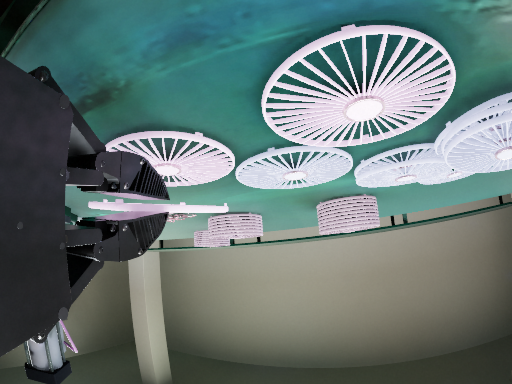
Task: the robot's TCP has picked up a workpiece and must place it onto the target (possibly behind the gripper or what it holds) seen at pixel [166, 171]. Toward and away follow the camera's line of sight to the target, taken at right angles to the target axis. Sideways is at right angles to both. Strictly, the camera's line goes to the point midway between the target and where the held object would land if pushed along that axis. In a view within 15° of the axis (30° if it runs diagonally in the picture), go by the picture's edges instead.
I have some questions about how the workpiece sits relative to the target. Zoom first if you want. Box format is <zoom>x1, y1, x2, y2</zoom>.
<zoom>60, 130, 230, 300</zoom>
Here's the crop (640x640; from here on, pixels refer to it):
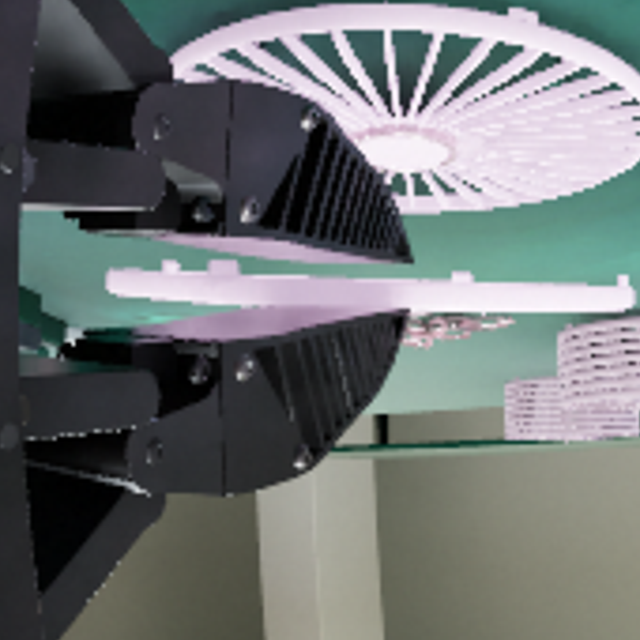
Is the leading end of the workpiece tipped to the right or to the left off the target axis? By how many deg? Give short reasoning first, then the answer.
Leading end at (370, 268)
10 mm back along its center line: (369, 306)
If it were straight, that would be at (370, 305)
The difference has a component of 0.6 px to the left
At about 3.69 px/mm, that's 0.6 / 3.69 = 0.2 mm
Its rear end leans asin(0.2 / 10) = 1° that way, so its leading end points to the right
Final answer: Right, 1°
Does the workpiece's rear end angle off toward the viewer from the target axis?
No
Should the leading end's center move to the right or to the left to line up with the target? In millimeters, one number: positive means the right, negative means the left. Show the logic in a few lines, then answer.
Leading end at (370, 268), target at (400, 155)
Gap along the axis ≈ 30.6 mm
Pushed straight on, it lands at (374, 159)
Its miss has a component of 26.4 px to the left
Scale that way ≈ 3.59 px/mm
Offset = 26.4 / 3.59 = 7.4 mm
Final answer: +7.4
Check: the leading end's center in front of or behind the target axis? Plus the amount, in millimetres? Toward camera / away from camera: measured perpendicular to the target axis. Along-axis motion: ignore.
Hard to tell from this view: probably between 6.0 mm in front and 8.0 mm behind. A closer look or another angle would help.
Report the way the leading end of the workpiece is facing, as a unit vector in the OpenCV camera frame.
[0.02, -1.00, 0.06]
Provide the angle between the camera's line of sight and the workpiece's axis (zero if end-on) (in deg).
90°
